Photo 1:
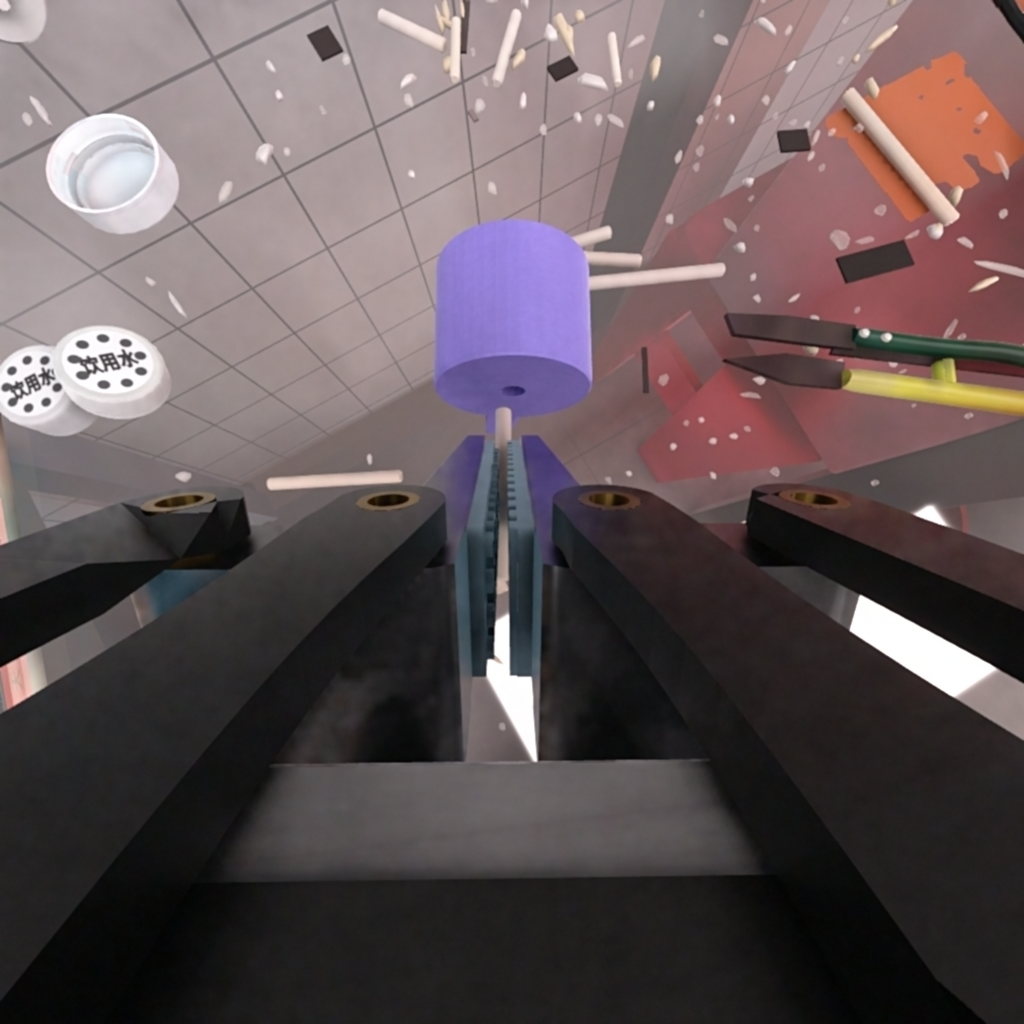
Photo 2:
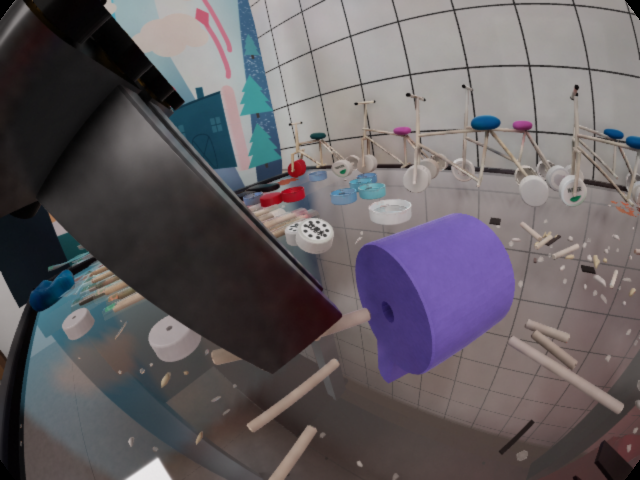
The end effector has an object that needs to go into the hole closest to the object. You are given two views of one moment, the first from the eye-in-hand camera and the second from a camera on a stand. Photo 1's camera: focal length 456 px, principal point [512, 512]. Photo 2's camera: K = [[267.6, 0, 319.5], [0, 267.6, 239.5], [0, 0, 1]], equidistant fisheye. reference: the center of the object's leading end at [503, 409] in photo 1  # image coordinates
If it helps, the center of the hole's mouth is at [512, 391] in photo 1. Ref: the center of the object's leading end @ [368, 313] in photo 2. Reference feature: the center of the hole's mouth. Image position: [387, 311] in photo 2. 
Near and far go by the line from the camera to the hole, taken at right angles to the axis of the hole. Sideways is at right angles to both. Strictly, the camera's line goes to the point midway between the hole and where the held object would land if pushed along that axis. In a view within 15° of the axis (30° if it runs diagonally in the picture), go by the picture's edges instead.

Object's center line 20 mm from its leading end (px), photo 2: [304, 334]
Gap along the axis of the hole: 5.1 mm
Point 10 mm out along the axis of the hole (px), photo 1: [513, 426]
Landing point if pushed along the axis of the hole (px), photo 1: [503, 391]
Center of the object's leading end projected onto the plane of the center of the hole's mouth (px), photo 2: [383, 307]
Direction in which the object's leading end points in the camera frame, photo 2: [0.93, -0.21, 0.29]

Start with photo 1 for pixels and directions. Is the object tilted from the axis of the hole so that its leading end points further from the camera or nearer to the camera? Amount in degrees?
5 degrees further

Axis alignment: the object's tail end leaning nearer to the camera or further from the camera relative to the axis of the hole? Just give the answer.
Nearer
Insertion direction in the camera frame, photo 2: [0.92, -0.29, 0.25]
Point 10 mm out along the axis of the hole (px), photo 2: [357, 325]
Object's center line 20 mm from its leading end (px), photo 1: [503, 480]

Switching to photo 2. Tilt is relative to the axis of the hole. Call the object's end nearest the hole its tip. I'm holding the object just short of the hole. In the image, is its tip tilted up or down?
Down

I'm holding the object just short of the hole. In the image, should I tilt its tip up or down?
Up
